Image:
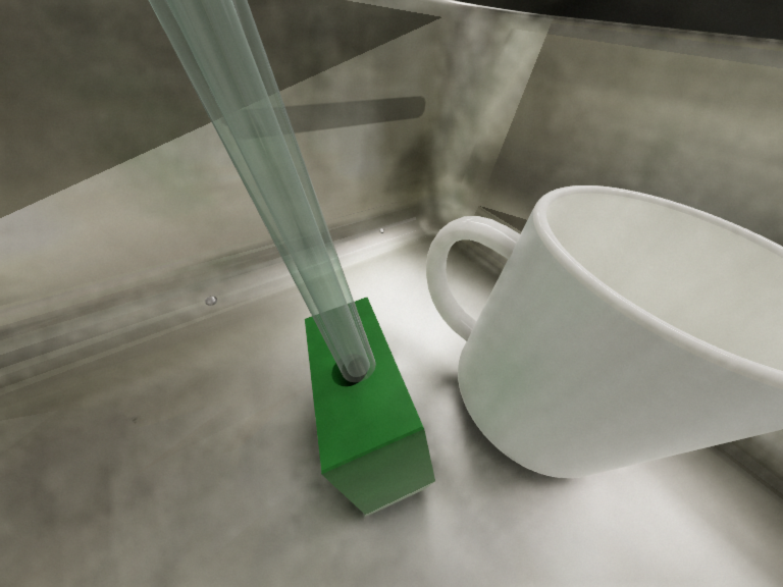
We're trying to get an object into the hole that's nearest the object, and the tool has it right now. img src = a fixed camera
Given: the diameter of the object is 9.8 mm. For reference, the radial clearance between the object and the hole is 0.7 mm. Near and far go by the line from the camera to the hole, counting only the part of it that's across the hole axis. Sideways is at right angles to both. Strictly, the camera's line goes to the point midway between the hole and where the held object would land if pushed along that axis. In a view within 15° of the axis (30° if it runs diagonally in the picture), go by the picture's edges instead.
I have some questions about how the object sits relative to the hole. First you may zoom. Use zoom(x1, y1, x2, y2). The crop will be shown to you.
zoom(300, 280, 450, 430)
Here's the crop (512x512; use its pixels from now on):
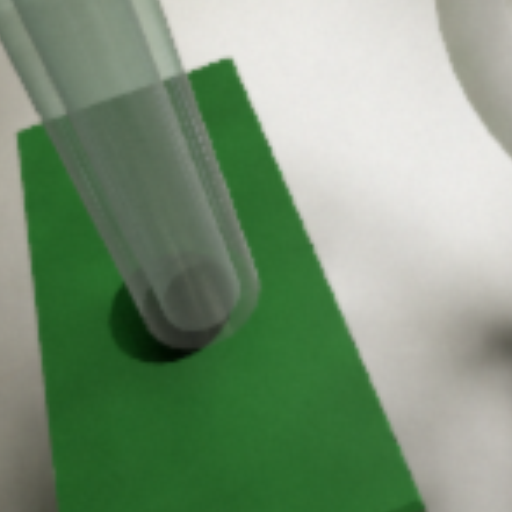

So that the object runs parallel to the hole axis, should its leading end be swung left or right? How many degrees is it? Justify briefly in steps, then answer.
Leading end at (201, 295)
20 mm back along its center line: (129, 128)
If it were straight, that would be at (129, 129)
The difference has a component of 0.2 px right
At about 14.84 px/mm, that's 0.2 / 14.84 = 0.0 mm
Its tail end leans asin(0.0 / 20) = 0° that way
Answer: 0 deg

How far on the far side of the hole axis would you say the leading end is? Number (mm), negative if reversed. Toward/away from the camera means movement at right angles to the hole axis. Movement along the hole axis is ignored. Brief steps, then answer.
Leading end at (201, 295), hole at (171, 304)
Gap along the axis ≈ 3.8 mm
Pushed straight in, it lands at (212, 321)
Its miss has a component of 33.2 px to the near side
Scale that way ≈ 9.37 px/mm
Offset = 33.2 / 9.37 = 3.5 mm
Answer: -3.5
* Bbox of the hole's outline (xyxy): [109, 252, 233, 363]
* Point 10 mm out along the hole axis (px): (138, 234)
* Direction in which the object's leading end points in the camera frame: [0.17, 0.75, 0.64]
